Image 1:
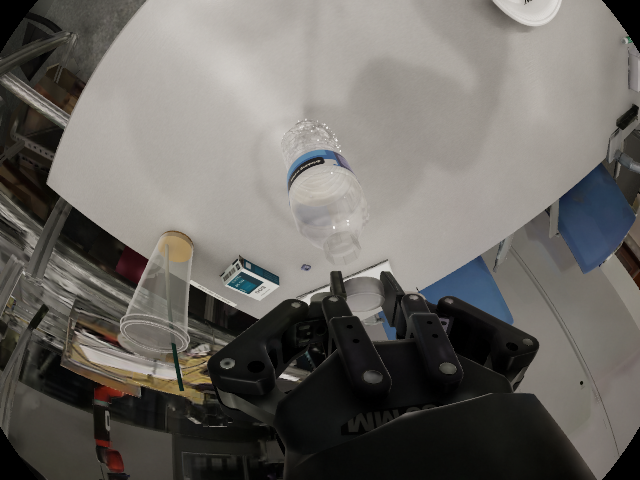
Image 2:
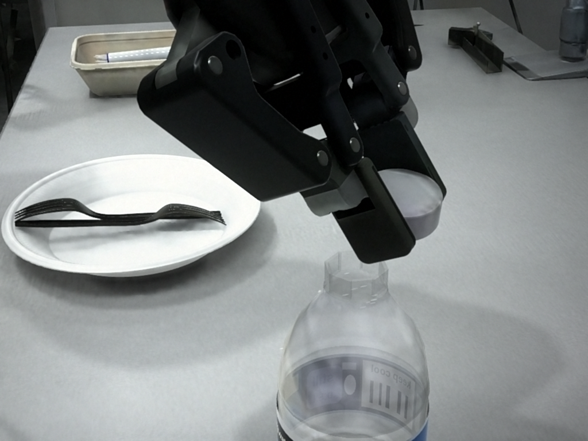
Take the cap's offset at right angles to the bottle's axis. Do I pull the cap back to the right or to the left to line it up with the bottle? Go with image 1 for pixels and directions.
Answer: left
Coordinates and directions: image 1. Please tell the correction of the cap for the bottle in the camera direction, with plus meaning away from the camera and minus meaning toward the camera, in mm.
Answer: -14.8 mm
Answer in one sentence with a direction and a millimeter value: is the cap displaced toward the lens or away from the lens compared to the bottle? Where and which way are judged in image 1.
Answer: It is displaced 14.8 mm away from the lens.
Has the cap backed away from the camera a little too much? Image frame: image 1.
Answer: Yes
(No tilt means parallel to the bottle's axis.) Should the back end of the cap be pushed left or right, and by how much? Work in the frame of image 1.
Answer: Right, 11°
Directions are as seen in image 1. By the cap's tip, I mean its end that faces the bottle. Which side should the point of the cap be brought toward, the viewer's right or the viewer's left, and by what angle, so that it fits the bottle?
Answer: The viewer's left, 11°
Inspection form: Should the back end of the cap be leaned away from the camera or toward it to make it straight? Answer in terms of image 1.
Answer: The back end should be leaned 4° toward the camera.
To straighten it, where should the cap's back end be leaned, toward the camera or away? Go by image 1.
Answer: It should be leaned toward the camera.
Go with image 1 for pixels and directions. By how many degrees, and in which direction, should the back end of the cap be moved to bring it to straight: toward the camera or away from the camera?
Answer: 4°, toward the camera
